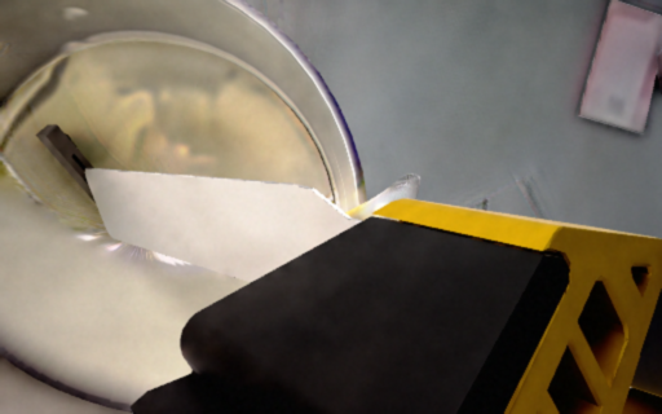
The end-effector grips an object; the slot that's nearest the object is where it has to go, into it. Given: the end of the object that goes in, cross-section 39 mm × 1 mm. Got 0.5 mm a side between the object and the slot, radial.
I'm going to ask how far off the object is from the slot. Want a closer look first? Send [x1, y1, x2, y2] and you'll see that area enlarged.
[10, 110, 250, 350]
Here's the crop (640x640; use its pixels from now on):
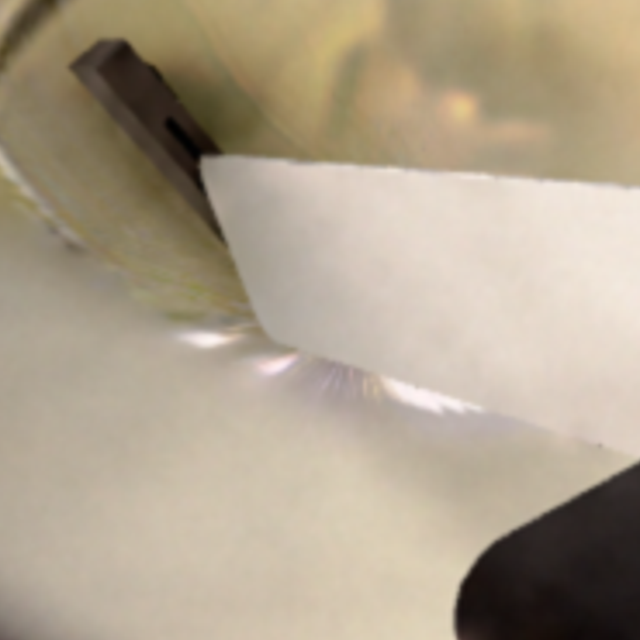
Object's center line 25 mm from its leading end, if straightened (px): [279, 255]
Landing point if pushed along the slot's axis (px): [223, 244]
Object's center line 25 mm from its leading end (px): [270, 255]
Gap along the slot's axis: 4 mm
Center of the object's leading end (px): [230, 246]
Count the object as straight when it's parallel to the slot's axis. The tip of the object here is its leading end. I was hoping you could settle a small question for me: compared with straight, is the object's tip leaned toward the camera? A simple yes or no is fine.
No
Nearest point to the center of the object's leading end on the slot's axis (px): [241, 198]
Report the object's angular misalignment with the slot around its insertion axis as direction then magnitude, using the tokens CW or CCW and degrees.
CW 20
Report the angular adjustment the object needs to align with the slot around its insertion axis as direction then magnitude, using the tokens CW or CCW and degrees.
CCW 20
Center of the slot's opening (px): [234, 197]
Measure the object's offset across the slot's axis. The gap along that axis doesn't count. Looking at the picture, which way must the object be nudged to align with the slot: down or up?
Up
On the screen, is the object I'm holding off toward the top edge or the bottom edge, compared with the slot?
bottom
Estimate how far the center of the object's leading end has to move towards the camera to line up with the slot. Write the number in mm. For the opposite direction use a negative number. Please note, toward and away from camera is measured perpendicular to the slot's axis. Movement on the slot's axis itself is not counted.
-1
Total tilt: 4 degrees
